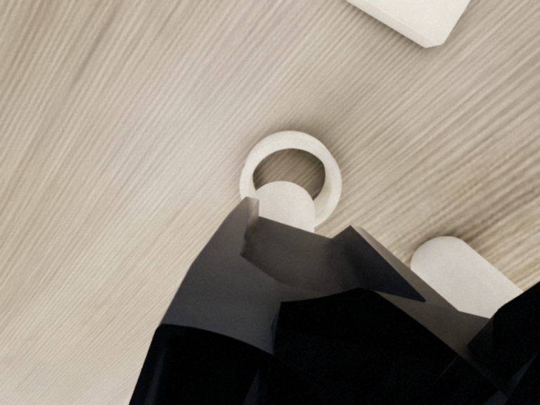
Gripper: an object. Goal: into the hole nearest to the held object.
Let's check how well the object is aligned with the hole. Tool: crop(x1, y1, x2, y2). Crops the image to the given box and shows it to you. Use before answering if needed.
crop(170, 70, 380, 280)
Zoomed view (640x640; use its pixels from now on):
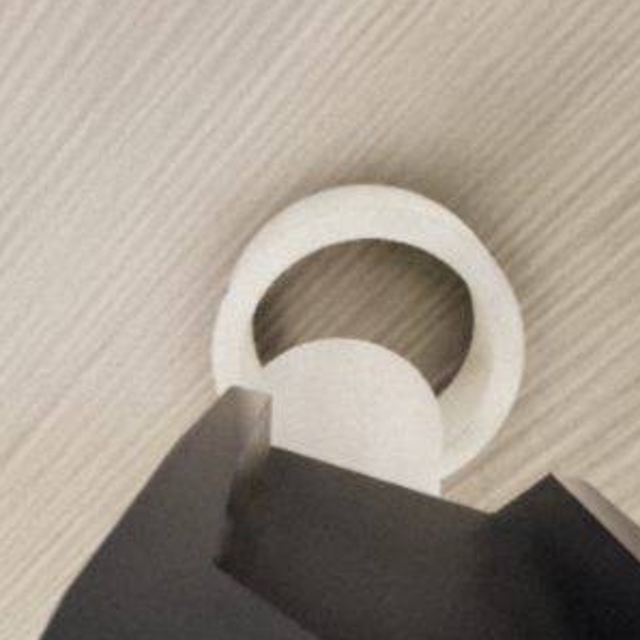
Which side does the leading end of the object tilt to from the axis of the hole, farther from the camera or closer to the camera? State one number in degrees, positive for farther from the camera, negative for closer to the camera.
0
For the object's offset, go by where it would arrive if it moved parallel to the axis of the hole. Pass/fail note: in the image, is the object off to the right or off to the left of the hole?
Off to the left
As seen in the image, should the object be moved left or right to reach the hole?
Right
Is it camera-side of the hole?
No.
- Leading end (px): [337, 435]
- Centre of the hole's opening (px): [367, 363]
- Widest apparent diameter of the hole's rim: 250 px
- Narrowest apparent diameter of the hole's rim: 233 px
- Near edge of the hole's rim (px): [357, 239]
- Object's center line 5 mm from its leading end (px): [339, 454]
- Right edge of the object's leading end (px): [441, 425]
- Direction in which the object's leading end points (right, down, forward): [0.00, -0.39, 0.92]
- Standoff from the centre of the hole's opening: 14.7 mm
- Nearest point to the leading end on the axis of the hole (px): [374, 408]
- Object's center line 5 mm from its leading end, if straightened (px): [338, 454]
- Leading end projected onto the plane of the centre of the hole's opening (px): [335, 387]
